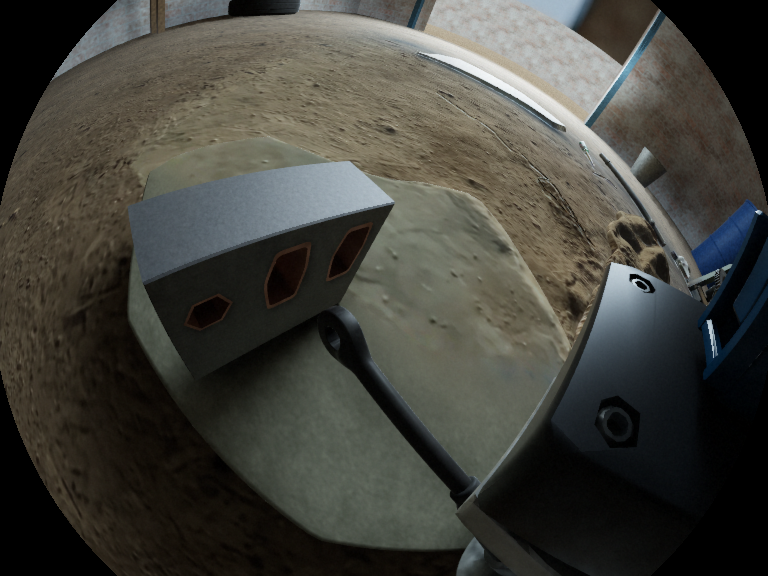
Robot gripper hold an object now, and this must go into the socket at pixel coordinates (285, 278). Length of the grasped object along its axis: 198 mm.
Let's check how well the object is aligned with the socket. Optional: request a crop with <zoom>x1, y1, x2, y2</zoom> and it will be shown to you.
<zoom>210, 210, 520, 520</zoom>
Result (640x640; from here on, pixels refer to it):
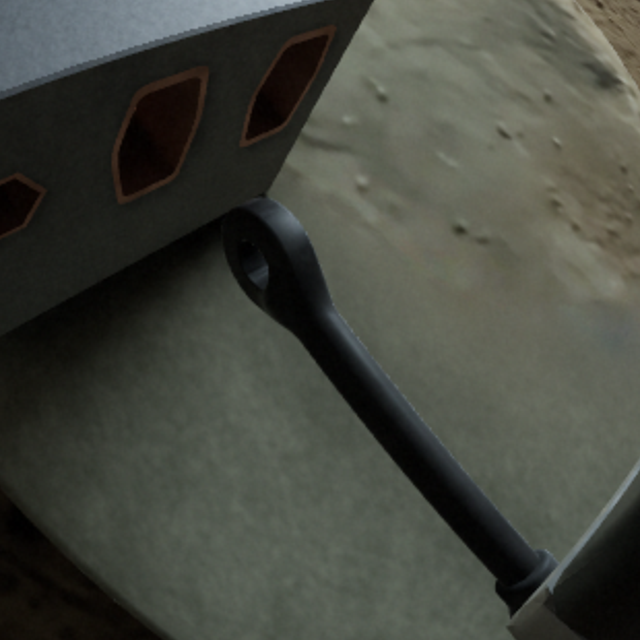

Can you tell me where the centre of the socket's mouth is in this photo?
[156, 142]

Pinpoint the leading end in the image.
[236, 209]

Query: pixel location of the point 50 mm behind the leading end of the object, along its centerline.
[427, 463]

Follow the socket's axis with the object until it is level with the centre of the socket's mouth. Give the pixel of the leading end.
[196, 157]

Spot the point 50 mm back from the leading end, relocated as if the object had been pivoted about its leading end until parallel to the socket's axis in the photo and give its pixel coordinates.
[443, 452]

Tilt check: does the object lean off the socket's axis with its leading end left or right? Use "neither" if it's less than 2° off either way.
Right

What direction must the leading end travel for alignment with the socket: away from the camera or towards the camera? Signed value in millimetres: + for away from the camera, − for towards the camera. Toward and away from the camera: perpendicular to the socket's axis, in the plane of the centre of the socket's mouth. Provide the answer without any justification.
-12.9

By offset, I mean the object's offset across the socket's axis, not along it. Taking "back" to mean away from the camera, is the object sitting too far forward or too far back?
too far back
